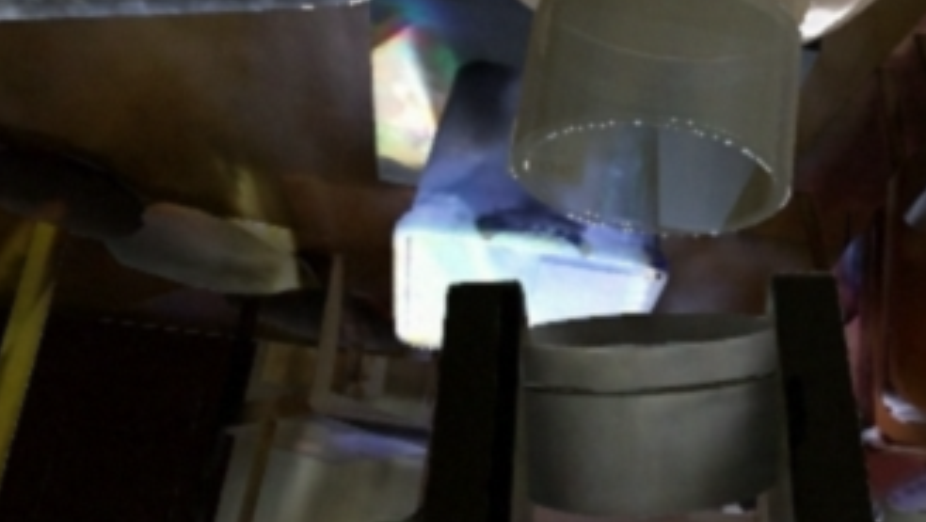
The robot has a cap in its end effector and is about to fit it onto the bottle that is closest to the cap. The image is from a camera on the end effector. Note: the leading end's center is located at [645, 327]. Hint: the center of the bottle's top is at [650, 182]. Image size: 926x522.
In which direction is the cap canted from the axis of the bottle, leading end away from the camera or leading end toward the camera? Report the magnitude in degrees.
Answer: 26° toward
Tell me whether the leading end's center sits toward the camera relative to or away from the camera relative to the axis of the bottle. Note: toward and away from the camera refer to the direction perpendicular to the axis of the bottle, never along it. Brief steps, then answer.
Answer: Leading end at [645, 327], bottle at [650, 182]
Gap along the axis ≈ 10.4 mm
Pushed straight on, it lands at [657, 229]
Its miss has a component of 45.8 px away from the camera
Scale that way ≈ 4.17 px/mm
Offset = 45.8 / 4.17 = 11.0 mm
Final answer: Away
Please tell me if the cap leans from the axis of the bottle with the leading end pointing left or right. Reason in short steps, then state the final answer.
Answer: Leading end at [645, 327]
10 mm back along its center line: [649, 430]
If it were straight, that would be at [634, 428]
The difference has a component of 16.3 px right
At about 10.49 px/mm, that's 16.3 / 10.49 = 1.6 mm
Its back end leans asin(1.6 / 10) = 9° that way, so its leading end points left
Final answer: Left
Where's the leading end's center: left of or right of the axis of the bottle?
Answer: Right
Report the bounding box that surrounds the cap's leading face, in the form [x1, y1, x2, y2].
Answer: [506, 310, 782, 348]
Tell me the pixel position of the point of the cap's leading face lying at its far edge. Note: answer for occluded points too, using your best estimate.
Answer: [637, 311]
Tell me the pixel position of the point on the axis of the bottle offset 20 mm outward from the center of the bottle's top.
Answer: [625, 390]
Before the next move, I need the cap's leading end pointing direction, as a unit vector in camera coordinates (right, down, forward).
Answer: [-0.04, -1.00, -0.05]
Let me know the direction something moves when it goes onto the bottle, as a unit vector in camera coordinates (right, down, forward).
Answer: [0.08, -0.91, 0.40]
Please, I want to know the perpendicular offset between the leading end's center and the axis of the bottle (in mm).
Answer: 11.0
